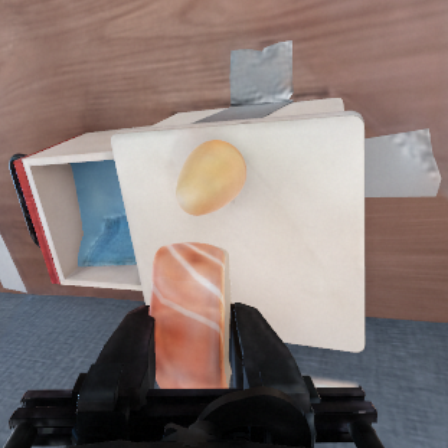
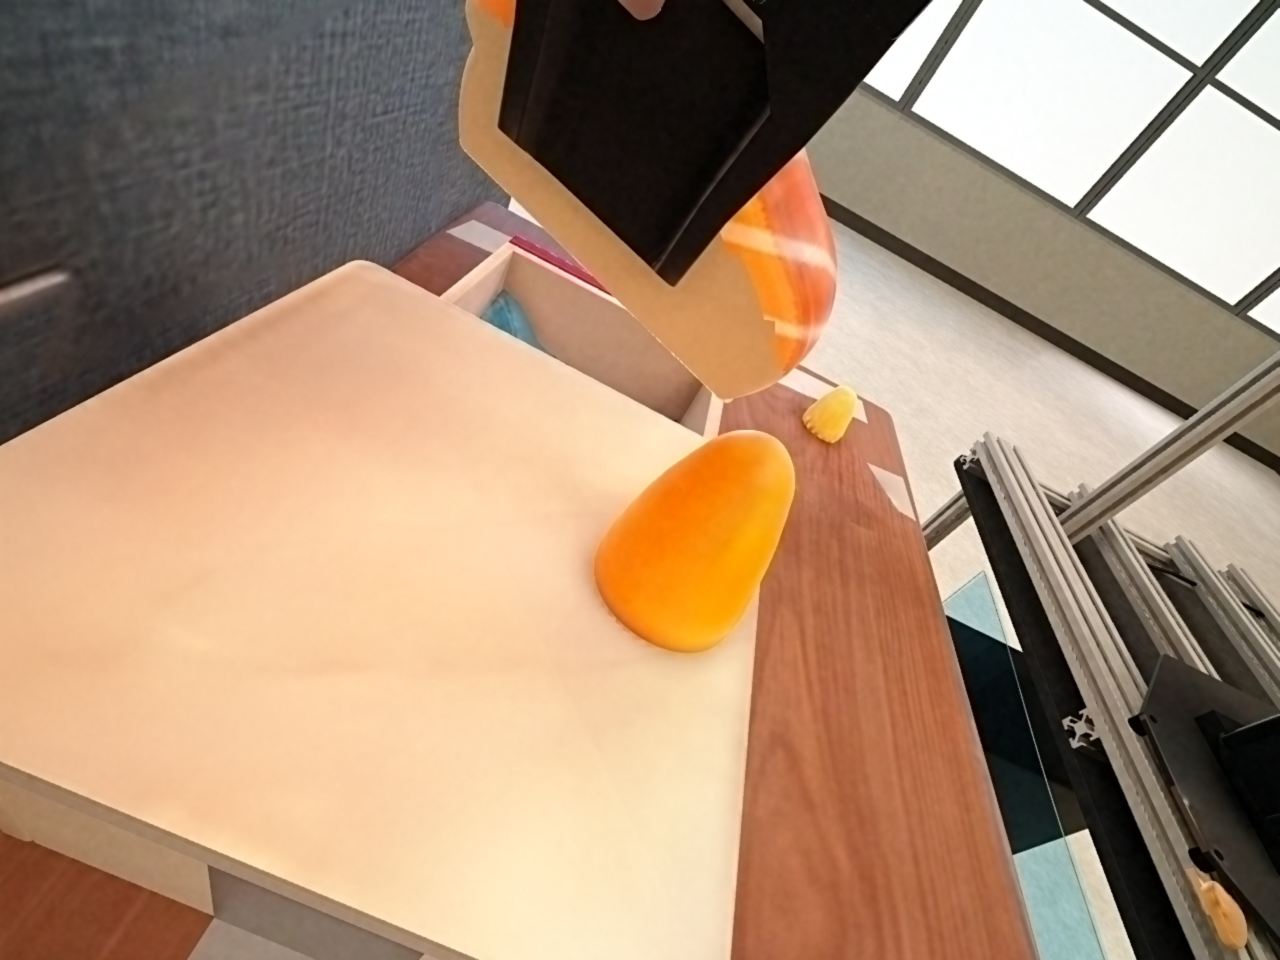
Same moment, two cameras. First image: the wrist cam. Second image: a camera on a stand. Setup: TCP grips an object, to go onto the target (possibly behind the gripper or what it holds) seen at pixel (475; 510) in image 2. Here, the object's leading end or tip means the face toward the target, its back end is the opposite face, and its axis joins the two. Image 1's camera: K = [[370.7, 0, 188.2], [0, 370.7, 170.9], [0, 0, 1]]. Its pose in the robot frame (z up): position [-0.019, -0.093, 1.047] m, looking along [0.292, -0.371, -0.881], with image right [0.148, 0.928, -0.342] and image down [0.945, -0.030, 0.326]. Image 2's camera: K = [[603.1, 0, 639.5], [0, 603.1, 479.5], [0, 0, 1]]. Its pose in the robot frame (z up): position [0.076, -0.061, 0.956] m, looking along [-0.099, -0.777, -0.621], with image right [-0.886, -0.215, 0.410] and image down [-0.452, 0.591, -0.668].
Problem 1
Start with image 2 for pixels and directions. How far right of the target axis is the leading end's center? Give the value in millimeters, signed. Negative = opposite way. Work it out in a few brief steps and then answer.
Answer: Leading end at [630, 249], target at [475, 510]
Gap along the axis ≈ 69.0 mm
Pushed straight on, it lands at [505, 532]
Its miss has a component of 35.6 px right
Scale that way ≈ 4.61 px/mm
Offset = 35.6 / 4.61 = 7.7 mm
So: 7.7
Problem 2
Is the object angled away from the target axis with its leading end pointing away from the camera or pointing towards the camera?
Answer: away
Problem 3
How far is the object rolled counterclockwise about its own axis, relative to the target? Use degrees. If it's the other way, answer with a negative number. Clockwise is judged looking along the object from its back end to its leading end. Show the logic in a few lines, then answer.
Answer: Across its leading end, its midline runs from [492, 108] to [747, 368]
Matched to the target, that would run from [491, 109] to [747, 367]
So it's rolled about 1° clockwise
So: -1
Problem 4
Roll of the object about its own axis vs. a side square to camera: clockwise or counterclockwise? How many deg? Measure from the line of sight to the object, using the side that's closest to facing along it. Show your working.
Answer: Across its leading end, its midline runs from [492, 108] to [747, 368]
Square to the camera, that would run from [495, 107] to [746, 371]
So it's rolled about 2° counterclockwise
So: counterclockwise, 2°
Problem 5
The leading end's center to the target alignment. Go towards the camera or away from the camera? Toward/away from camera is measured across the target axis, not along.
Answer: away
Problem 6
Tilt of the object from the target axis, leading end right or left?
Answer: left
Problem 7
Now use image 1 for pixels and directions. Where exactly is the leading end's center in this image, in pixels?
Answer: [198, 303]
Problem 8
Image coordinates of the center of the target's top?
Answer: [233, 241]
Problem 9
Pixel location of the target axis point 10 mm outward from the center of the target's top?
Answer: [229, 250]
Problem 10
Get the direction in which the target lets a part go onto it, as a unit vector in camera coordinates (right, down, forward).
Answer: [0.34, -0.33, 0.88]
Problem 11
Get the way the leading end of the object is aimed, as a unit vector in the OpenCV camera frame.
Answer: [0.25, -0.02, 0.97]
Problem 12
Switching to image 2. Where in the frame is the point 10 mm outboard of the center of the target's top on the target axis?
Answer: [487, 480]
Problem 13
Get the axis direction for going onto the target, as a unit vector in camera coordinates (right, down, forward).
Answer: [-0.41, 0.67, 0.62]
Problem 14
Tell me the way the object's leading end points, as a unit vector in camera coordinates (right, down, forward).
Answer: [-0.63, 0.42, 0.66]
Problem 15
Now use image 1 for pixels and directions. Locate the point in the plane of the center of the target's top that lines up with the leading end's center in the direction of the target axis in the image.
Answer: [235, 229]
